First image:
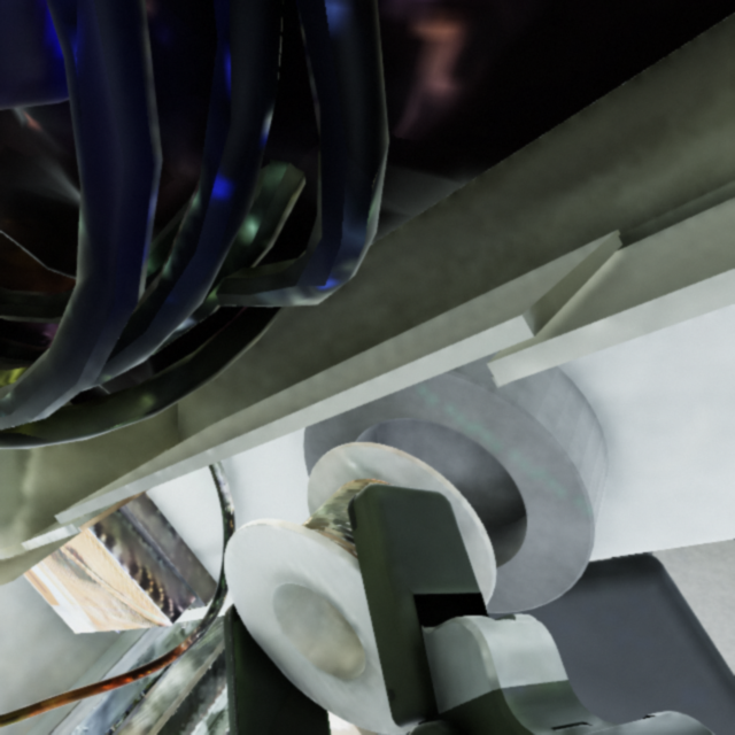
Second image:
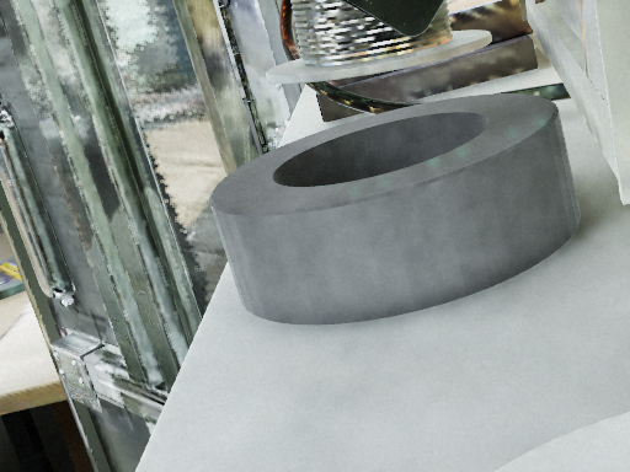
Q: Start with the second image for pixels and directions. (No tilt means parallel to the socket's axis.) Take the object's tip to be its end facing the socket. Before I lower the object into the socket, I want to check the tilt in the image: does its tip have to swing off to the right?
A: Yes
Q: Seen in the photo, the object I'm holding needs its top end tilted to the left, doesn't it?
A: Yes
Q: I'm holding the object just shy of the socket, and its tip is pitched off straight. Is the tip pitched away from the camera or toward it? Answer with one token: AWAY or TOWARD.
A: TOWARD
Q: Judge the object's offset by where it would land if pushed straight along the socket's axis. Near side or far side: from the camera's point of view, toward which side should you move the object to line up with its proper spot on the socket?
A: Far side
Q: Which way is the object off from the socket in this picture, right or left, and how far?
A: Right, 5 mm
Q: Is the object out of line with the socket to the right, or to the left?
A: right
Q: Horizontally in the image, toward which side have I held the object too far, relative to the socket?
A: The right.
